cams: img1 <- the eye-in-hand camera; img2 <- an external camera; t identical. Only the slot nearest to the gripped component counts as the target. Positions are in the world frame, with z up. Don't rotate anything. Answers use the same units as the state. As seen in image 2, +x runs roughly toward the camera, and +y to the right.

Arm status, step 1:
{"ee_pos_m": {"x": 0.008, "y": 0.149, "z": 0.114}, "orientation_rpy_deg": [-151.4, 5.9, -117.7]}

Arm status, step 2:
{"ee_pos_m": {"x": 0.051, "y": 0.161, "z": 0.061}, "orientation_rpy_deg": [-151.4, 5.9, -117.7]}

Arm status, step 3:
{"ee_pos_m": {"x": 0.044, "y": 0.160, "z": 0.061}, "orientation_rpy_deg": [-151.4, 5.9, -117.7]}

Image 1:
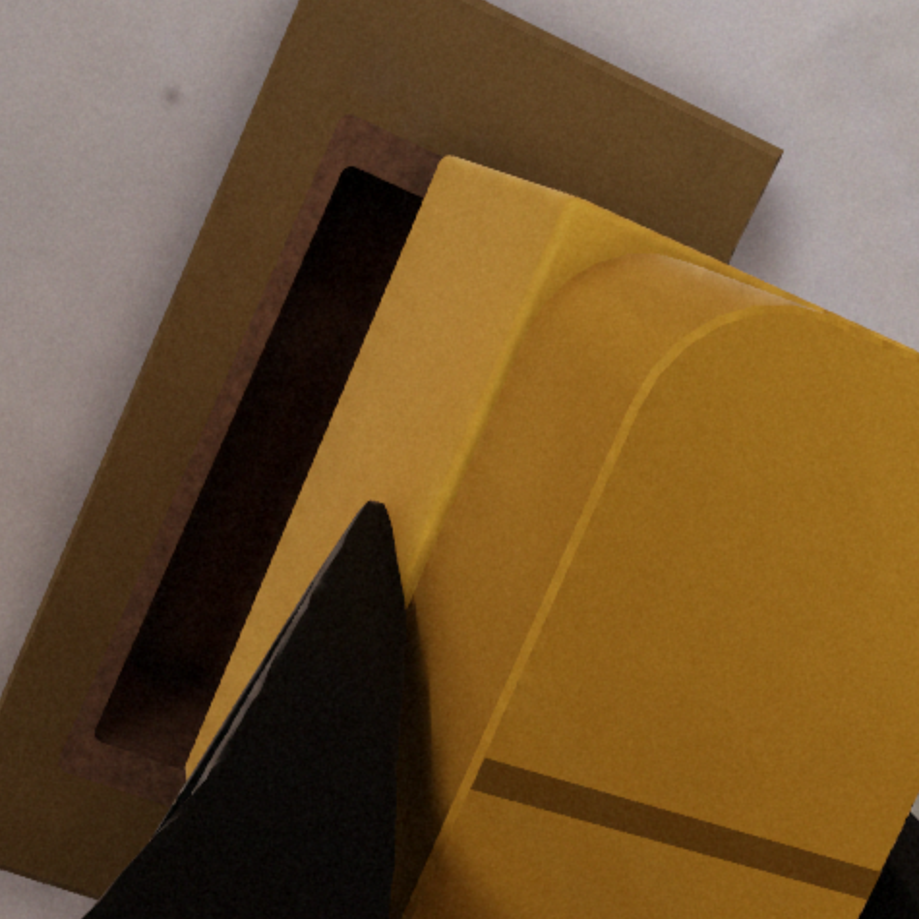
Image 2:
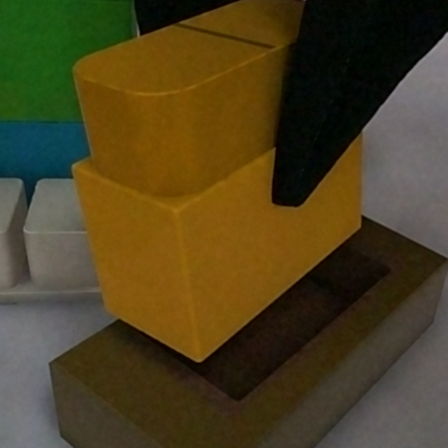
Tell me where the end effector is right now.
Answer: {"x": 0.044, "y": 0.160, "z": 0.061}

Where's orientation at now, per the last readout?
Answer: [-151.4, 5.9, -117.7]

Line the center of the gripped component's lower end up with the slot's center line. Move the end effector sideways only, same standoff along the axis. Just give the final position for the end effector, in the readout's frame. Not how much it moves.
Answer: {"x": 0.041, "y": 0.168, "z": 0.061}

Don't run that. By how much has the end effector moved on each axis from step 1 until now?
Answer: {"x": 0.036, "y": 0.011, "z": -0.053}
